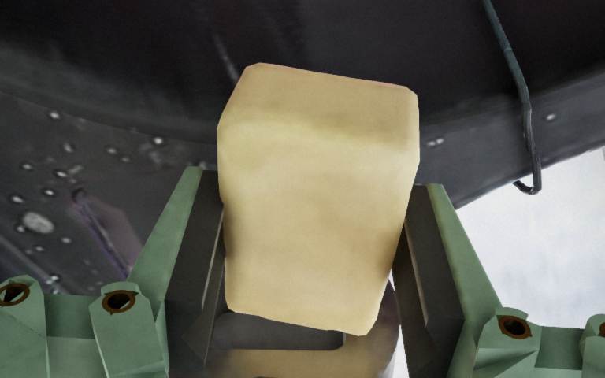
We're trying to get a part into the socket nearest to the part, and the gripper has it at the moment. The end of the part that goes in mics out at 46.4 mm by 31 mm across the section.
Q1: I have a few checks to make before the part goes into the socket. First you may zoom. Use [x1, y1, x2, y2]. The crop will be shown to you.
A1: [110, 18, 470, 378]
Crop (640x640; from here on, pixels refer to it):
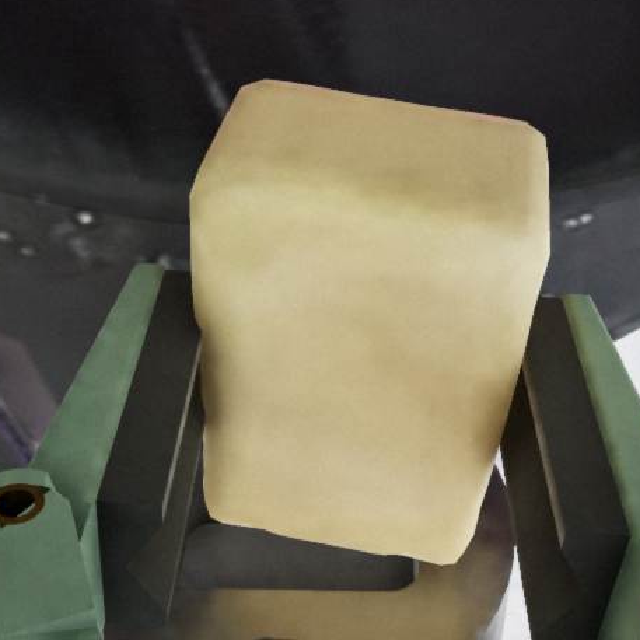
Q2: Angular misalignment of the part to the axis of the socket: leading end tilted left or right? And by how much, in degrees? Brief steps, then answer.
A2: Leading end at (344, 487)
50 mm back along its center line: (371, 271)
If it were straight, that would be at (338, 268)
The difference has a component of 32.7 px right
At about 6.79 px/mm, that's 32.7 / 6.79 = 4.8 mm
Its back end leans asin(4.8 / 50) = 6° that way, so its leading end points left
Final answer: 6° left
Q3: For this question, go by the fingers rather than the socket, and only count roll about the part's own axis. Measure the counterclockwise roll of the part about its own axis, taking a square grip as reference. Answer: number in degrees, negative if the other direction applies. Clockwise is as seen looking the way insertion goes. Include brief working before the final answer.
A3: Across its leading end, its midline runs from (227, 466) to (462, 509)
Square in the fingers, that would run from (224, 479) to (462, 496)
So it's rolled about 8° clockwise
Final answer: -8
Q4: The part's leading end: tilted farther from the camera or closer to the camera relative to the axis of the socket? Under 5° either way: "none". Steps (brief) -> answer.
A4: If it were straight, the part would be seen about 39° from end-on
It's seen about 39° from end-on
Its back end leans 39 - 39 = 0°
Final answer: none
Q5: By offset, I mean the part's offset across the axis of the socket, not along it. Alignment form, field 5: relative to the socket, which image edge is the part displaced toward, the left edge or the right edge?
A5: Right edge
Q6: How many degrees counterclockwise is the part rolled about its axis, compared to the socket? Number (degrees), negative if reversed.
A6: -8
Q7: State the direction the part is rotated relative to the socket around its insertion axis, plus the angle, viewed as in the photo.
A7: clockwise, 8°
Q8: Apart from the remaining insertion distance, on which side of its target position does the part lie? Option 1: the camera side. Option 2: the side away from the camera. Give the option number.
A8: 1
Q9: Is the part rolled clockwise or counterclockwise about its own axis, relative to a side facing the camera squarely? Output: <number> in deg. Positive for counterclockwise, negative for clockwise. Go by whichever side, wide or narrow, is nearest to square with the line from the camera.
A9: -4
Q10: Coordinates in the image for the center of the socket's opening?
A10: (290, 516)
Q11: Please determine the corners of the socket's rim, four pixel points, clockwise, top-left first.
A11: (177, 449), (416, 452), (420, 592), (149, 587)
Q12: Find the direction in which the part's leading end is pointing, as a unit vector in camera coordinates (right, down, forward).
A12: [-0.08, 0.75, 0.66]
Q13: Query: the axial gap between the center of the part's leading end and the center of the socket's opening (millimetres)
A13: 8.9
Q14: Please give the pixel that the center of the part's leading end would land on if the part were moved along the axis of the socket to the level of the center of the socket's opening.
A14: (344, 518)
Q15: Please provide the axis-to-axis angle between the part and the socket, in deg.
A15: 6
